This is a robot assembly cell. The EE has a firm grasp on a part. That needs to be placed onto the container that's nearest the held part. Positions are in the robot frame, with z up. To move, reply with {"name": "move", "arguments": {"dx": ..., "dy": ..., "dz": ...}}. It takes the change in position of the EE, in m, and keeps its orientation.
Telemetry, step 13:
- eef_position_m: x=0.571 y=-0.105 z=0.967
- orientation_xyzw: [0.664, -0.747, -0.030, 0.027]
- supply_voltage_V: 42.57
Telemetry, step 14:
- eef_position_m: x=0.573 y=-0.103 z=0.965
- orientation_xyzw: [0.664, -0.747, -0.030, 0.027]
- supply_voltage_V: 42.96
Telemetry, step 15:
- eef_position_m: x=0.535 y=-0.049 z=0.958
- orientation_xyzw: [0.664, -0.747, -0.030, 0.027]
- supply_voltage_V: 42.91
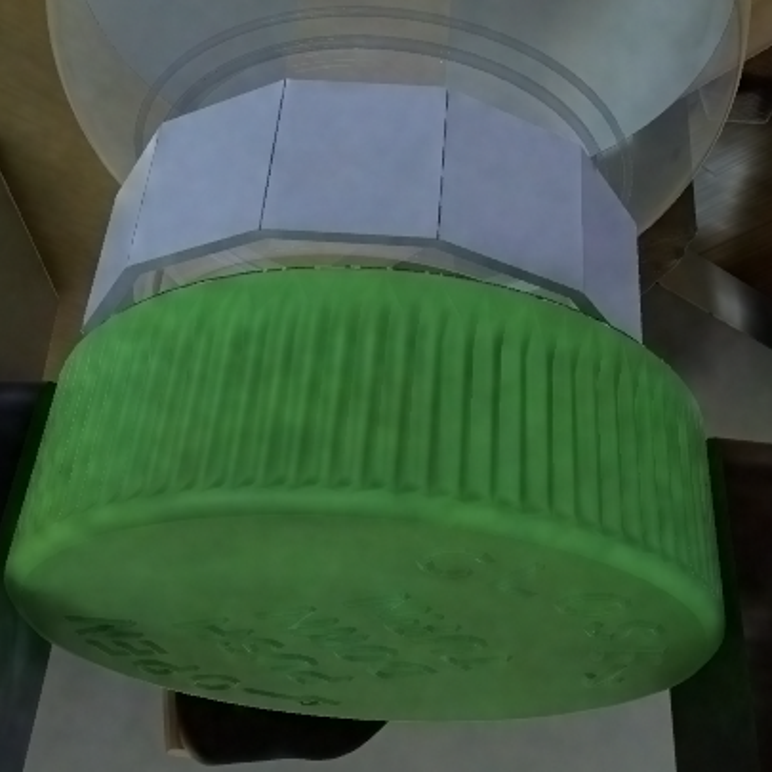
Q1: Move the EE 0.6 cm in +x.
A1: {"name": "move", "arguments": {"dx": 0.006, "dy": 0.000, "dz": 0.000}}

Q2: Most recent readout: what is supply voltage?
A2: 42.91 V

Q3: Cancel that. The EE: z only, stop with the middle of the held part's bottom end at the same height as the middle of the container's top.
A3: {"name": "move", "arguments": {"dx": 0.000, "dy": 0.000, "dz": -0.006}}
